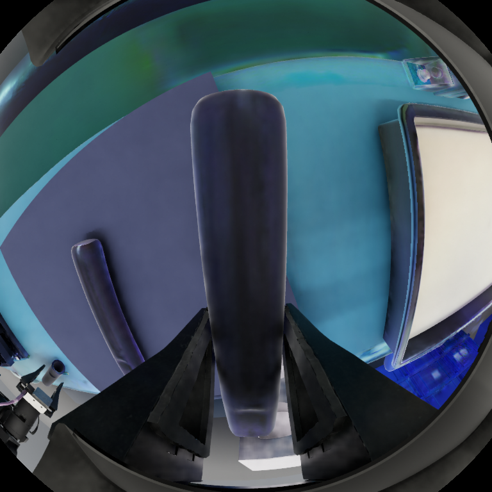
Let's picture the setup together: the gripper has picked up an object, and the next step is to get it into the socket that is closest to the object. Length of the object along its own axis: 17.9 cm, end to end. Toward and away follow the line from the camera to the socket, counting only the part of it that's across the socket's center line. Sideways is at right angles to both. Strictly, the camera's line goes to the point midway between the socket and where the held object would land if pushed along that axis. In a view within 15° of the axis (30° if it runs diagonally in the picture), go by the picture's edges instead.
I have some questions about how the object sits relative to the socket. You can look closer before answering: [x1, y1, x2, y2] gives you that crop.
[130, 280, 340, 490]
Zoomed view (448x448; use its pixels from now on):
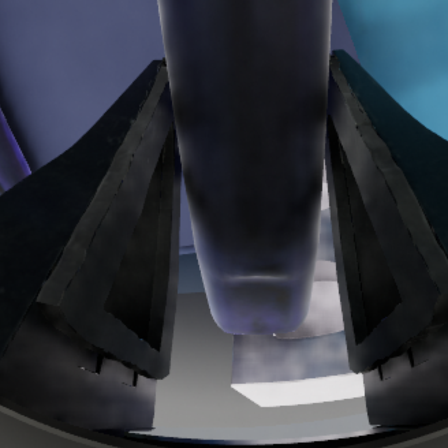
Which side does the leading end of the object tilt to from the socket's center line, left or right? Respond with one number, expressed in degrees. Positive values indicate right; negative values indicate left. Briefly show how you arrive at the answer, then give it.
Leading end at (260, 300)
50 mm back along its center line: (255, 219)
If it were straight, that would be at (212, 226)
The difference has a component of 41.5 px right
At about 3.87 px/mm, that's 41.5 / 3.87 = 10.7 mm
Its back end leans asin(10.7 / 50) = 12° that way, so its leading end points left
=> -12
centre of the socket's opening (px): (309, 300)
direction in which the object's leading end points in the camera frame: [0.04, 0.95, 0.30]
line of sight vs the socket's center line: 25°
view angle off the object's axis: 26°
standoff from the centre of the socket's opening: 7.9 mm
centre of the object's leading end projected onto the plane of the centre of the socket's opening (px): (265, 308)
